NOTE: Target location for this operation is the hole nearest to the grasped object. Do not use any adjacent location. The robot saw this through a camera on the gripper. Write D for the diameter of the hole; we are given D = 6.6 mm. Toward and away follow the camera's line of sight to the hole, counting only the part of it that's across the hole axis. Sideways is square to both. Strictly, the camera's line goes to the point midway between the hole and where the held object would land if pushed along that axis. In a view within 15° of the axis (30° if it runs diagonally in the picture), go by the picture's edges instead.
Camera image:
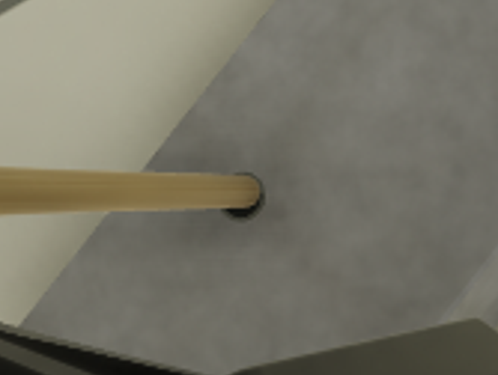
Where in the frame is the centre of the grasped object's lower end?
[246, 191]
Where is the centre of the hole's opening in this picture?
[241, 196]
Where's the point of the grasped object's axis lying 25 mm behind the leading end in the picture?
[189, 191]
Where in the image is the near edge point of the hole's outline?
[258, 205]
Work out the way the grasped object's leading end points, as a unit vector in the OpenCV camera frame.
[0.37, 0.15, 0.92]
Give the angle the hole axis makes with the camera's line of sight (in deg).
23
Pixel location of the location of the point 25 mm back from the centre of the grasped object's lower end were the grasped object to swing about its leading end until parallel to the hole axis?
[187, 160]
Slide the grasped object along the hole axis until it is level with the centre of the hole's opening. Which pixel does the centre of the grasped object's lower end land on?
[250, 193]
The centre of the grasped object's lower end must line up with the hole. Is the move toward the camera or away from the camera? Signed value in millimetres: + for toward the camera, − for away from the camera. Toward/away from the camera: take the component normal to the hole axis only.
-1.2
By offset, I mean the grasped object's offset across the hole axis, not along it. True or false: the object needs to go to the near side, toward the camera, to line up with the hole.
False
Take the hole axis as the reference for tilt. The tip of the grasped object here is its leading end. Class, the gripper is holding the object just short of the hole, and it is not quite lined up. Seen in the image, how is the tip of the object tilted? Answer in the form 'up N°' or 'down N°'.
up 9°
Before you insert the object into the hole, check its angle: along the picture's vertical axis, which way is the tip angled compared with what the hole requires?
Up
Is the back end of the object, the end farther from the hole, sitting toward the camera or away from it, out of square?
Toward the camera
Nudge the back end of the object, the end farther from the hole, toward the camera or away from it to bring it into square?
Away from it
